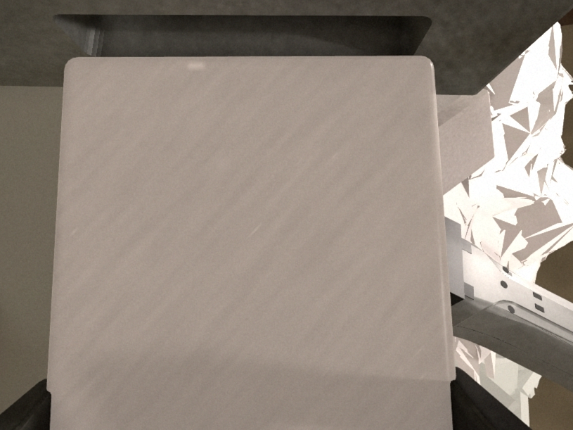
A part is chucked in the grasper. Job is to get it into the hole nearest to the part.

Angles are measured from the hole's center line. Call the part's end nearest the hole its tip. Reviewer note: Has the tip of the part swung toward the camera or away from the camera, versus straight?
The tip has swung 4.6° toward the camera.
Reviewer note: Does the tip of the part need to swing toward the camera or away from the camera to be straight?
The tip needs to swing 4.6° away from the camera.
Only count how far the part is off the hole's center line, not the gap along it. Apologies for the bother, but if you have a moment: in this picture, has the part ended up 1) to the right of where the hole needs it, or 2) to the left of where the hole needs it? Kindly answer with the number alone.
1
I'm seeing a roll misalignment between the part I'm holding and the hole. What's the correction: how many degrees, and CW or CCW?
5.5° CCW
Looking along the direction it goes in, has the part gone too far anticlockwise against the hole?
No
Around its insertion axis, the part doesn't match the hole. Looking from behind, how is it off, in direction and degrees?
Clockwise by 5.5°
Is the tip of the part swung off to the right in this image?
No.
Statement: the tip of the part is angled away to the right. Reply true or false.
false
